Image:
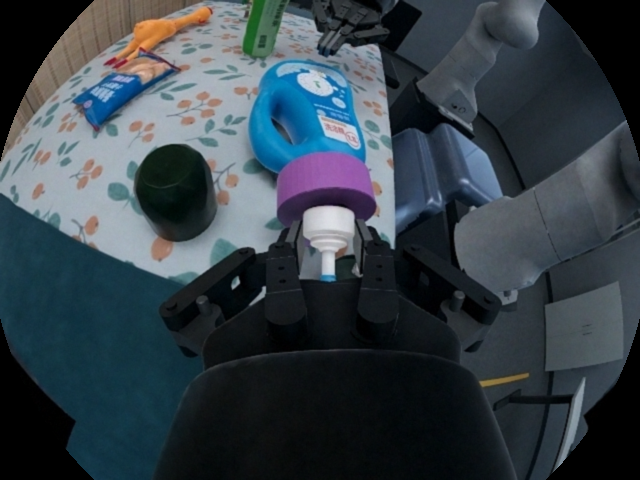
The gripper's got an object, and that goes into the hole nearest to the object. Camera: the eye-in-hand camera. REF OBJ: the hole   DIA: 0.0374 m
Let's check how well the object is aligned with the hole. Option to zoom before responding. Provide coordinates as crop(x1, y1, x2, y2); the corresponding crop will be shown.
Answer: crop(260, 140, 400, 280)
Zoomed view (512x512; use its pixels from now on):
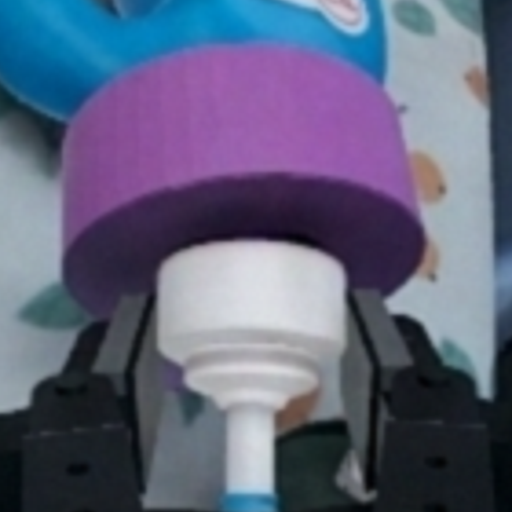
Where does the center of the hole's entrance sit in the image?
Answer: (245, 275)
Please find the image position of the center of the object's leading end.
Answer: (251, 273)
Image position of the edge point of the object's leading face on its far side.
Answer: (255, 302)
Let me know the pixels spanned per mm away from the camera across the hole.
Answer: 2.2
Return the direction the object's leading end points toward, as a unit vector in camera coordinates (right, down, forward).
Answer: [0.02, -0.97, 0.23]
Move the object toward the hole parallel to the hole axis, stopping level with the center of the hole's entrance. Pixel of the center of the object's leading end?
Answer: (249, 253)
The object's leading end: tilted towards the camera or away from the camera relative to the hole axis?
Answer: towards
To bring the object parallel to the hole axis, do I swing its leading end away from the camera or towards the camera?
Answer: away
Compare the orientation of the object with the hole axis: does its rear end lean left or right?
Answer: left
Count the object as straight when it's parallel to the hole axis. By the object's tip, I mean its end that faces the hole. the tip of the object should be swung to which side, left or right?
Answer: left
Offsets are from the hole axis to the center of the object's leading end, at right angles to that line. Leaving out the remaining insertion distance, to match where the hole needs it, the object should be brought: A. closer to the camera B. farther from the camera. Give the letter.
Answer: B
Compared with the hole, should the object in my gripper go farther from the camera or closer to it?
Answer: It should go farther from the camera.
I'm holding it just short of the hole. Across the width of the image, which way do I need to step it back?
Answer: To the left.
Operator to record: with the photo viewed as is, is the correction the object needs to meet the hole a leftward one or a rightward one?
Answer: Leftward
